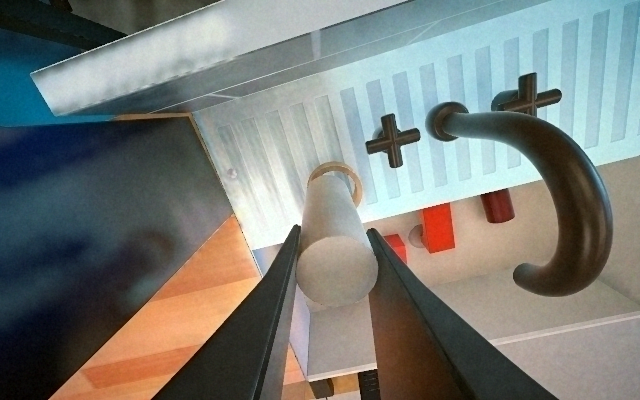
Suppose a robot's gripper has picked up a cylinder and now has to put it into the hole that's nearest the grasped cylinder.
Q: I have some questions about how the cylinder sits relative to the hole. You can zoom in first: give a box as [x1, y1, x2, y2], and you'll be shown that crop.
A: [240, 140, 400, 300]
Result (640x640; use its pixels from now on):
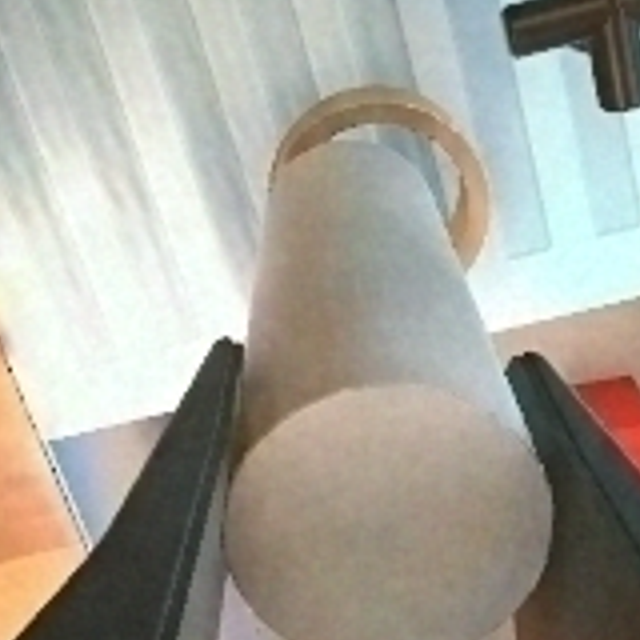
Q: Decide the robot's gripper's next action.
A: Shift the cylinder 5.3 mm right and 2.3 mm away from the camera. Then guide it straight in.
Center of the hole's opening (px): (378, 212)
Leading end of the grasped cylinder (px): (349, 223)
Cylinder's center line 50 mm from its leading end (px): (364, 348)
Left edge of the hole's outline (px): (288, 223)
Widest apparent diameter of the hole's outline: 181 px
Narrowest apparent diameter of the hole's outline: 170 px
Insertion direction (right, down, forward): [0.00, -0.34, 0.94]
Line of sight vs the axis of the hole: 18.4°
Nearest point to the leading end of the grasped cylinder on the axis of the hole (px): (382, 231)
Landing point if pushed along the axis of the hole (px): (347, 204)
